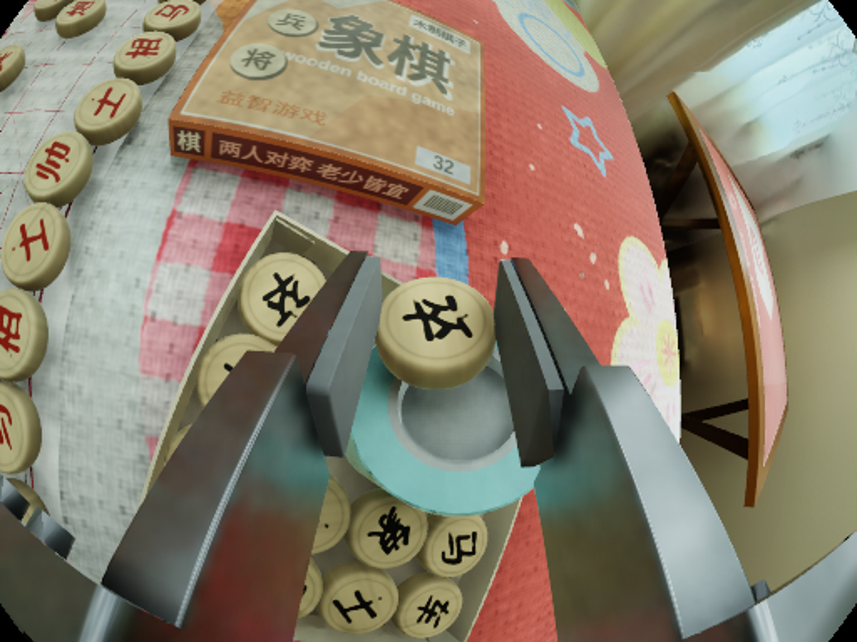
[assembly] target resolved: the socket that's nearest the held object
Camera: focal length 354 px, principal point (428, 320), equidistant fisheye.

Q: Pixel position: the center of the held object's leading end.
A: (434, 344)

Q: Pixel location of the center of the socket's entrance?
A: (459, 401)

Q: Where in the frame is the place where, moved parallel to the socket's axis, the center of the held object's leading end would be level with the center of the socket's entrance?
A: (435, 355)

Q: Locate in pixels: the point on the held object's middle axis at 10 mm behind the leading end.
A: (436, 319)

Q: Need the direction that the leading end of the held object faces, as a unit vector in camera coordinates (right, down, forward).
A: [-0.02, 0.63, 0.78]

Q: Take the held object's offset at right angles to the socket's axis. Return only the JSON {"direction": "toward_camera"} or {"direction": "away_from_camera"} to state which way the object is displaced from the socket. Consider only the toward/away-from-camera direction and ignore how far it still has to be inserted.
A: {"direction": "away_from_camera"}

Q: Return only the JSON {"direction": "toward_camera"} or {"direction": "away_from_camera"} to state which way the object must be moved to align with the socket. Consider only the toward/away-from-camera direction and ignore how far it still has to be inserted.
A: {"direction": "toward_camera"}

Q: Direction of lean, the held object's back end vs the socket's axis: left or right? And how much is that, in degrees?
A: Right, 4°

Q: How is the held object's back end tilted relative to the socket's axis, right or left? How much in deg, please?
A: Right, 4°

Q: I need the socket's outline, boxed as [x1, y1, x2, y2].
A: [398, 347, 520, 461]

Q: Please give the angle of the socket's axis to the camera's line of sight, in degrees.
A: 21°

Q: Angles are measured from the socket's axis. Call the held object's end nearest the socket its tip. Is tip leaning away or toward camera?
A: toward

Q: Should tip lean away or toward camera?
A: away
